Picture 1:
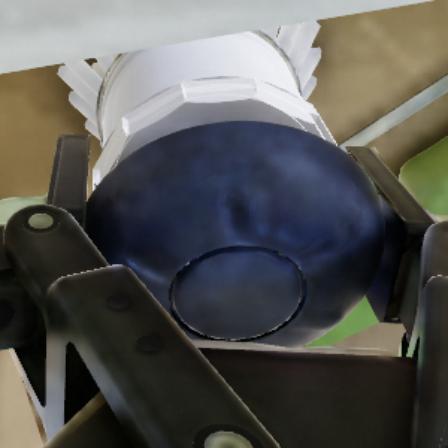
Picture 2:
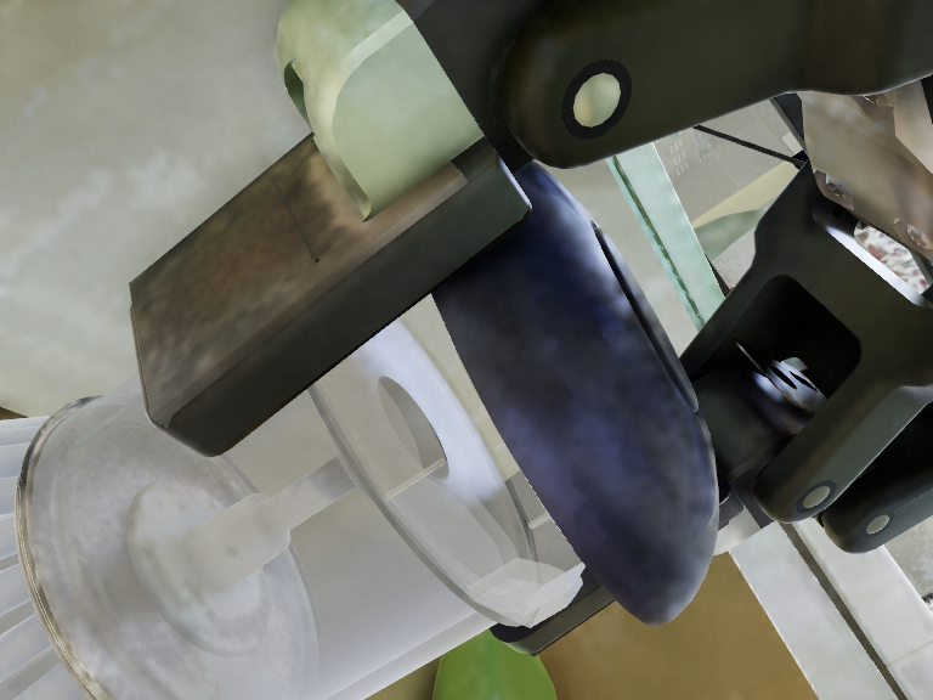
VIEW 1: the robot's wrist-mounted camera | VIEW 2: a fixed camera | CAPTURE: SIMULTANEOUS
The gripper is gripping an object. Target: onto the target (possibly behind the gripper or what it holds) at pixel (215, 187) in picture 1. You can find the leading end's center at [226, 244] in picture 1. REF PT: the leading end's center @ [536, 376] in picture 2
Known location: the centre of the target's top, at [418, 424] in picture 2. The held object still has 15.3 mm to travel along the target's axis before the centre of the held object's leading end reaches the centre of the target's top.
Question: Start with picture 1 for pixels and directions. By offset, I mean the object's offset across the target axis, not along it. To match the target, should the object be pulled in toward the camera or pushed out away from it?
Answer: Pulled in
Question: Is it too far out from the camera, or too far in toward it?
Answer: Too far out from the camera, 3.4 mm.
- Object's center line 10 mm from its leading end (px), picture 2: [615, 335]
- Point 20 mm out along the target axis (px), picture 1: [229, 244]
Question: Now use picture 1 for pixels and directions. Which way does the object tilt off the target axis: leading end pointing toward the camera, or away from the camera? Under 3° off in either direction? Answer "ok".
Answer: Toward
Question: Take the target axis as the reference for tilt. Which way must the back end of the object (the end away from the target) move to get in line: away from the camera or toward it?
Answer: Toward it
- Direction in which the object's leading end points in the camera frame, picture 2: [-0.85, 0.46, 0.25]
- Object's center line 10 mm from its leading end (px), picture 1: [234, 281]
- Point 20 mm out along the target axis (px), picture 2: [558, 332]
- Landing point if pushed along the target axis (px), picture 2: [427, 447]
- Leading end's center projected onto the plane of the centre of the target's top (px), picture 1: [216, 200]
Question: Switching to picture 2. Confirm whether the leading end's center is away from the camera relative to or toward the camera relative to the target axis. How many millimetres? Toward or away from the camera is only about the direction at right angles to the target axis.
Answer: Toward, 1.9 mm
